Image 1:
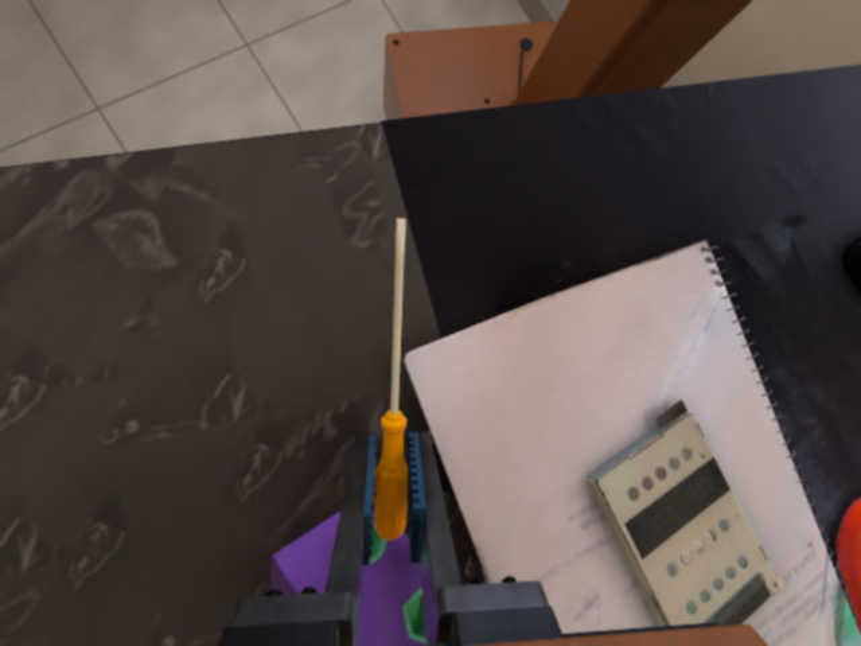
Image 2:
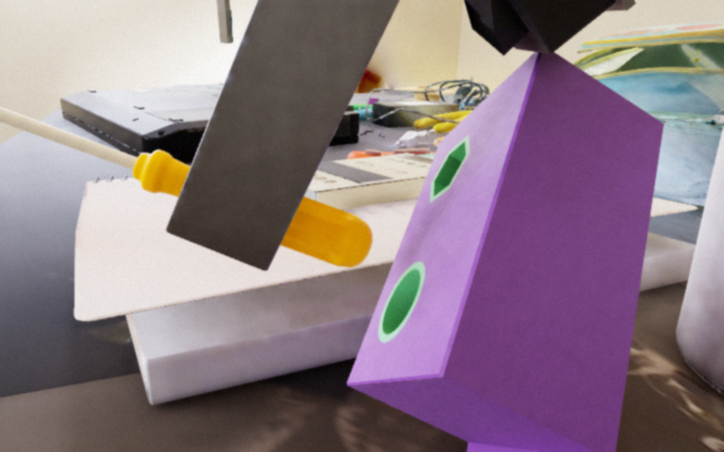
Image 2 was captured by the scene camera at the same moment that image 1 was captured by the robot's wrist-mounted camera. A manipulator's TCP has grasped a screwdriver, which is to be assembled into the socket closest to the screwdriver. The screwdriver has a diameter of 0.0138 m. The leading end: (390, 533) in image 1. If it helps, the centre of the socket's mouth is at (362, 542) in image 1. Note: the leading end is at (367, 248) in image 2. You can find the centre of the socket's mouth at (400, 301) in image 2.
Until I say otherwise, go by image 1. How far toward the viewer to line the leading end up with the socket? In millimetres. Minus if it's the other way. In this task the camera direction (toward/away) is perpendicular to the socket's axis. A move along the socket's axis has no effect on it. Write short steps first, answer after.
Image 1: leading end at (390, 533), socket at (362, 542)
Image 2: leading end at (367, 248), socket at (400, 301)
Let g be the gap along the axis, d the offset away from image 1's camera, and s the offset to the right in image 1
s ≈ 11.7 mm
In image 1 it looks 3.9 mm out along the axis: 0.6 g + 0.8 d - 0.04 s = 3.9
In image 2 it looks 13.7 mm out along the axis: 0.95 g + 0.14 d + 0.27 s = 13.7
Solving: g = 11.6 mm, d = -3.2 mm
Final answer: -3.2
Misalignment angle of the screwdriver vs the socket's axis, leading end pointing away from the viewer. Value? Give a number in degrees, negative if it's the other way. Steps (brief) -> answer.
If it were straight, the screwdriver would be seen about 38° from end-on
It's seen about 45° from end-on
Its tail end leans 45 - 38 = 7° away from the viewer, so its leading end points toward the viewer
Final answer: -7
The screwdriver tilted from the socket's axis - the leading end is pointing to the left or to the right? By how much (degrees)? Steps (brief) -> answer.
Leading end at (390, 533)
50 mm back along its center line: (393, 432)
If it were straight, that would be at (404, 441)
The difference has a component of 11.4 px to the left
At about 2.53 px/mm, that's 11.4 / 2.53 = 4.5 mm
Its tail end leans asin(4.5 / 50) = 5° that way, so its leading end points to the right
Final answer: Right, 5 degrees
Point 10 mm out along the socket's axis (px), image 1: (364, 526)
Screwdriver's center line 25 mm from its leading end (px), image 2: (275, 215)
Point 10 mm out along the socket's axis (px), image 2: (365, 283)
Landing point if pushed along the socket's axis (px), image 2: (405, 268)
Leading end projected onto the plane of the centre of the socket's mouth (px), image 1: (387, 551)
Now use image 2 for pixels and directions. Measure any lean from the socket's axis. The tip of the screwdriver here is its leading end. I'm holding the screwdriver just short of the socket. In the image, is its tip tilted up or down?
Up
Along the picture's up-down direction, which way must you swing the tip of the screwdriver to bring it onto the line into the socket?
Downward
